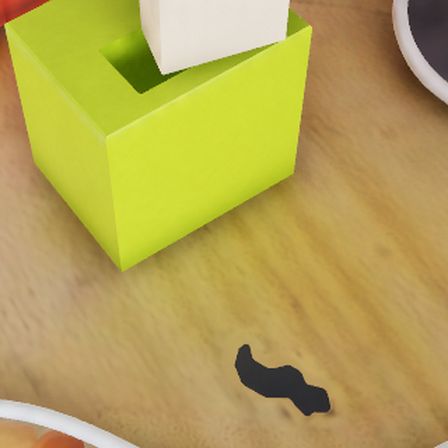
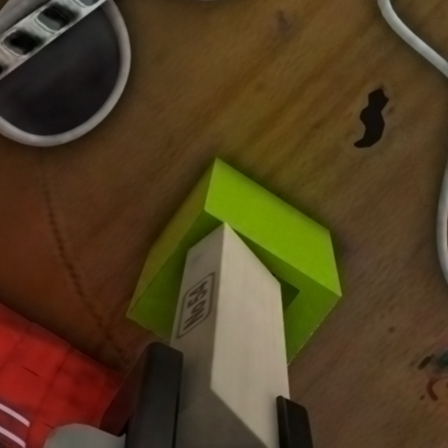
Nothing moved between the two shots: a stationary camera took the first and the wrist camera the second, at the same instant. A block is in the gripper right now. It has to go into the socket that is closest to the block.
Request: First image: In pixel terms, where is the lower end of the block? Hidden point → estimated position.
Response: (212, 34)
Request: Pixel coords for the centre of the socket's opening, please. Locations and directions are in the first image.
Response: (174, 41)
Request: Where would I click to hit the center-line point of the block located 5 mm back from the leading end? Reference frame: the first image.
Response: (212, 15)
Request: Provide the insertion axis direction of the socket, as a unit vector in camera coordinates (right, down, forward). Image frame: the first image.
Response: [0.16, 0.56, 0.81]
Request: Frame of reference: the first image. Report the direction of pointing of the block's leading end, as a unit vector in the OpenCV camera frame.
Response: [0.16, 0.54, 0.83]
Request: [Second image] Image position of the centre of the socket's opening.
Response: (247, 287)
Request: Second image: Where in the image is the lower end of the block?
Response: (234, 267)
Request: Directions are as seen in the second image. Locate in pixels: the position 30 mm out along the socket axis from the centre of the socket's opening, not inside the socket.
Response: (243, 347)
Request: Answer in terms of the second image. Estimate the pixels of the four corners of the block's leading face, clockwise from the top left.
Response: (187, 250), (225, 220), (280, 283), (243, 312)
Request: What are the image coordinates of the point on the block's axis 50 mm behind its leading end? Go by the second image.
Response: (229, 374)
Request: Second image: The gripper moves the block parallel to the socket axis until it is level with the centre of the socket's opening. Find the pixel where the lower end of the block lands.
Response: (234, 266)
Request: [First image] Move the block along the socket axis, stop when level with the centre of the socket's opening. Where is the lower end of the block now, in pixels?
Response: (212, 36)
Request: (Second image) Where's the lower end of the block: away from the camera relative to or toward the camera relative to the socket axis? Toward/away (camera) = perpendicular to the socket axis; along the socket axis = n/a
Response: Toward
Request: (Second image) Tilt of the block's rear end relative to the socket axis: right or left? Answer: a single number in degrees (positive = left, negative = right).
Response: -1
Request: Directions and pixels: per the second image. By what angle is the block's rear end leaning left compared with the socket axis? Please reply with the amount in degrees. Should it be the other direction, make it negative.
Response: -1
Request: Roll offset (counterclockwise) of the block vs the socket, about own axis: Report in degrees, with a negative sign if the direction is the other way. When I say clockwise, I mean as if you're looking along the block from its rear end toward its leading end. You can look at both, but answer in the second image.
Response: -17
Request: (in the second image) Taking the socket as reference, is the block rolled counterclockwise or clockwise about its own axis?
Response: Clockwise
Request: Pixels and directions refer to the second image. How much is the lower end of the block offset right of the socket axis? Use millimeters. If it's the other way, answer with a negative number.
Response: -4.0
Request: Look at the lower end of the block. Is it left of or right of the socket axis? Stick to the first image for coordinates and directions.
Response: Right
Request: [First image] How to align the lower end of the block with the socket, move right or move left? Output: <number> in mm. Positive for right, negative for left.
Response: -7.2
